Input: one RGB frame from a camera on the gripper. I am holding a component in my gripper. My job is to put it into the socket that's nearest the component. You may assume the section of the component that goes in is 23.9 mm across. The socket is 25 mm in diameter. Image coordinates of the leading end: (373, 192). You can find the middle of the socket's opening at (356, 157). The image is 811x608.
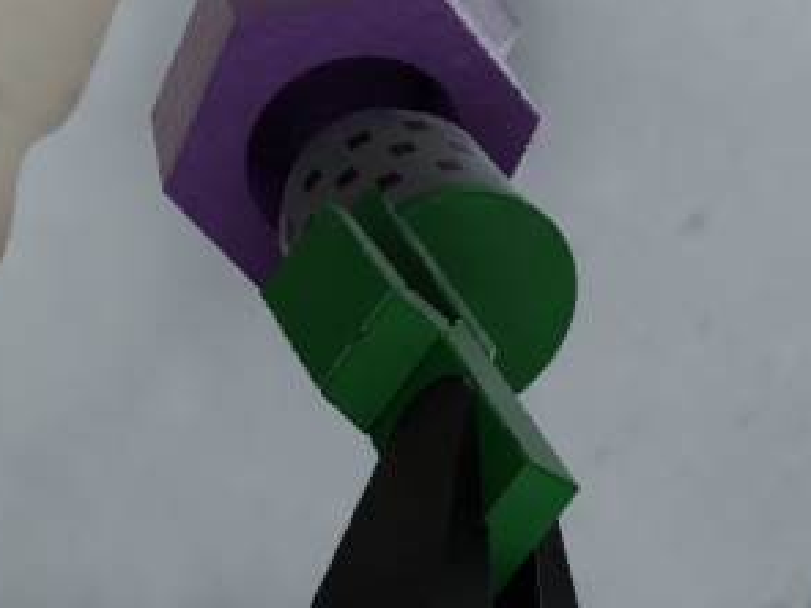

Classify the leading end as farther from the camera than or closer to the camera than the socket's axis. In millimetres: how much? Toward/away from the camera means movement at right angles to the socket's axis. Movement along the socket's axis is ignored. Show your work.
Leading end at (373, 192), socket at (356, 157)
Gap along the axis ≈ 4.8 mm
Pushed straight in, it lands at (364, 171)
Its miss has a component of 15.6 px farther from the camera
Scale that way ≈ 7.69 px/mm
Offset = 15.6 / 7.69 = 2.0 mm
Answer: farther, 2.0 mm

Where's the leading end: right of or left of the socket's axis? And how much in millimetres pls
right, 0.3 mm

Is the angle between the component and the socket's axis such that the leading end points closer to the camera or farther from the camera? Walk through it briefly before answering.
Leading end at (373, 192)
50 mm back along its center line: (549, 444)
If it were straight, that would be at (489, 488)
The difference has a component of 14.6 px closer to the camera
At about 9.22 px/mm, that's 14.6 / 9.22 = 1.6 mm
Its back end leans asin(1.6 / 50) = 2° that way, so its leading end points farther from the camera
Answer: farther

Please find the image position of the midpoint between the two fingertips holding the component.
(471, 363)

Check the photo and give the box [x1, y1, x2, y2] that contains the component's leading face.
[280, 103, 463, 277]

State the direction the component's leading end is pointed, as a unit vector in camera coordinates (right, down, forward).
[-0.33, -0.36, 0.88]
